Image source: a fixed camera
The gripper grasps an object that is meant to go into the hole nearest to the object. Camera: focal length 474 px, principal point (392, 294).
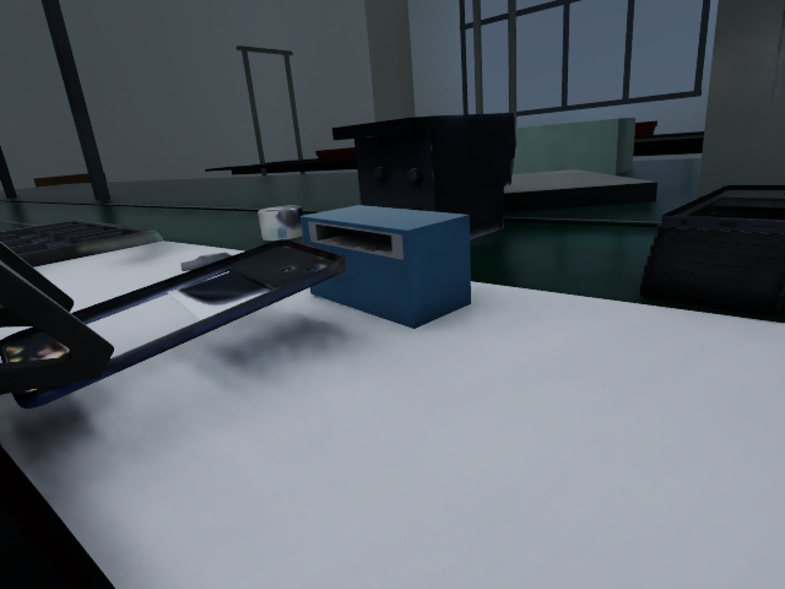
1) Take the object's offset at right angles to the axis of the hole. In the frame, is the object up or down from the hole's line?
It's down from the line in the frame.
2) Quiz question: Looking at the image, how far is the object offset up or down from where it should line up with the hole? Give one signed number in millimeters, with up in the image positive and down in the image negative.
-2.9 mm
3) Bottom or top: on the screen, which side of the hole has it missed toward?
bottom
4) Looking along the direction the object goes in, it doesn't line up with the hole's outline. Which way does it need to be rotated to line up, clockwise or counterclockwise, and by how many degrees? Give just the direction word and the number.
counterclockwise 3
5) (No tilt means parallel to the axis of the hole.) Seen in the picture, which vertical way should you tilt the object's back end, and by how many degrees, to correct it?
Up, 6°
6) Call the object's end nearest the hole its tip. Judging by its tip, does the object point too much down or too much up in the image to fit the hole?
up
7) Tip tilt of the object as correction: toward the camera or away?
As correction, the tip should be tilted 2° away from the camera.
